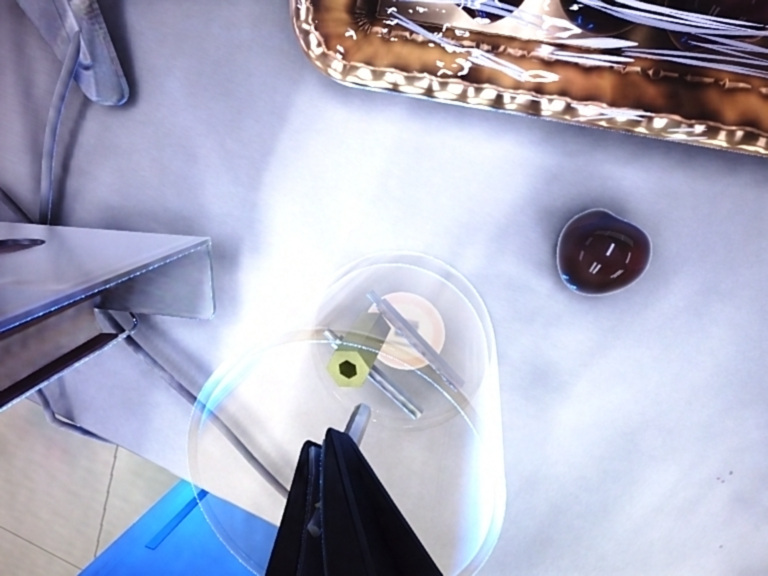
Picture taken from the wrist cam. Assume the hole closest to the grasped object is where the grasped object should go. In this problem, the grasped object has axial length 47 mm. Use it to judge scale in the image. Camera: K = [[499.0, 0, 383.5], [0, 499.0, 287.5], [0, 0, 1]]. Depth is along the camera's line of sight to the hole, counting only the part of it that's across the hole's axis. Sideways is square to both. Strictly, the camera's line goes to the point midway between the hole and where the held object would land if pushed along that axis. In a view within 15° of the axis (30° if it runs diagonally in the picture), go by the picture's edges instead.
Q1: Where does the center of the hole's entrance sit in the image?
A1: (347, 369)
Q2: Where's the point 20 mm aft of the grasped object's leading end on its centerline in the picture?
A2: (346, 451)
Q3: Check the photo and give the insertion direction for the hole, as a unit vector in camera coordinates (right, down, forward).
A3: [0.20, -0.30, 0.93]
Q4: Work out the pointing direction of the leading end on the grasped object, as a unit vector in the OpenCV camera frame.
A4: [0.19, -0.32, 0.93]
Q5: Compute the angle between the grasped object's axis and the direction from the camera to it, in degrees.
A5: 35
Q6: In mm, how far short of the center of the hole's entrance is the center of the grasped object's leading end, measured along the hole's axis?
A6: 11 mm
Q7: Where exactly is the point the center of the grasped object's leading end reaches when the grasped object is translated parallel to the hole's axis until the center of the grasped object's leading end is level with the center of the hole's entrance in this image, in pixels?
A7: (371, 392)
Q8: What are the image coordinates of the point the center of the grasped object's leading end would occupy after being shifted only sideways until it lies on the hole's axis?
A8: (338, 385)
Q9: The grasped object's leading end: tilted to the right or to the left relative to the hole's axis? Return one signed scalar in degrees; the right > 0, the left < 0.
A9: -1
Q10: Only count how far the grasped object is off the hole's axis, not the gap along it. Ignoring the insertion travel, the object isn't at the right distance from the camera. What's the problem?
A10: It's too far from the camera.
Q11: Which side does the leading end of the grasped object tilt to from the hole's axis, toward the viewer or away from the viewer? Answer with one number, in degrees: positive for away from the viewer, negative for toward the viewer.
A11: -1
